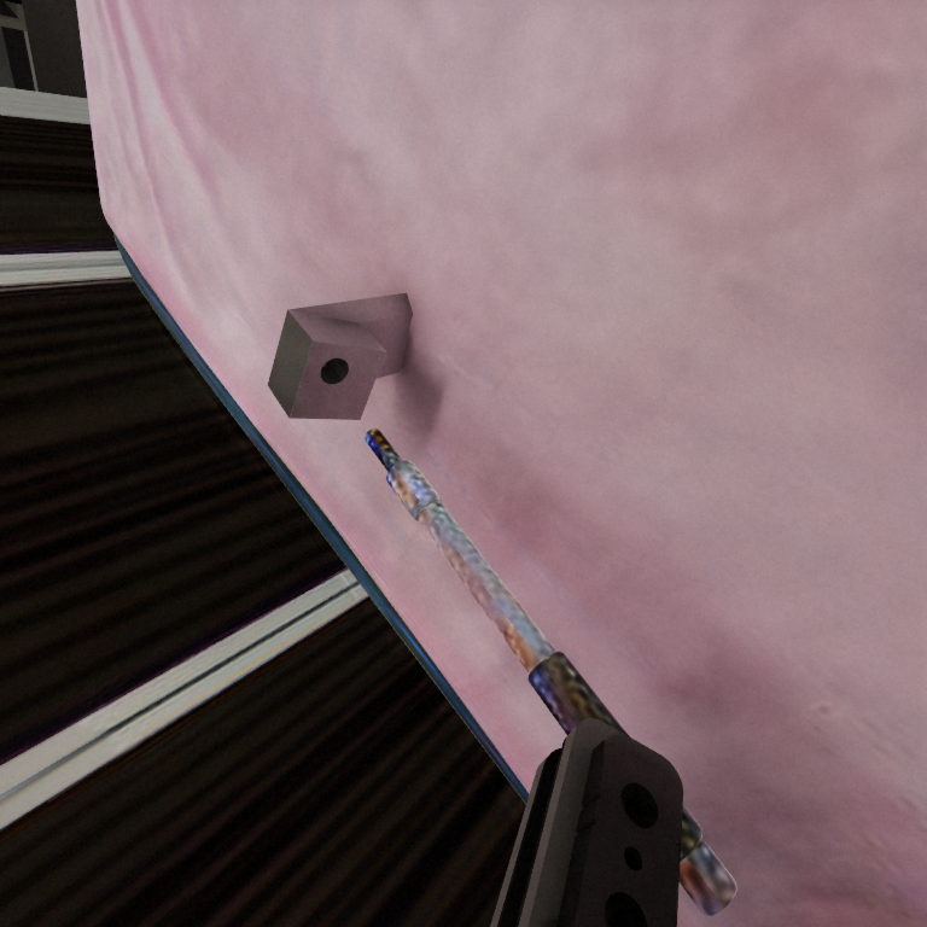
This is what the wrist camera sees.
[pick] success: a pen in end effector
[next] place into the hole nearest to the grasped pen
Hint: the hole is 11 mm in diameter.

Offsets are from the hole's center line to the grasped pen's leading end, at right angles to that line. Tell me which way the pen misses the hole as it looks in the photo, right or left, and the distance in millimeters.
Left, 4 millimeters
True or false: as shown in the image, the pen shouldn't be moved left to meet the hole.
True
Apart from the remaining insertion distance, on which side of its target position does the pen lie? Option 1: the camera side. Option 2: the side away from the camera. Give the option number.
2
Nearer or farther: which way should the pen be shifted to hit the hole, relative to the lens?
Nearer
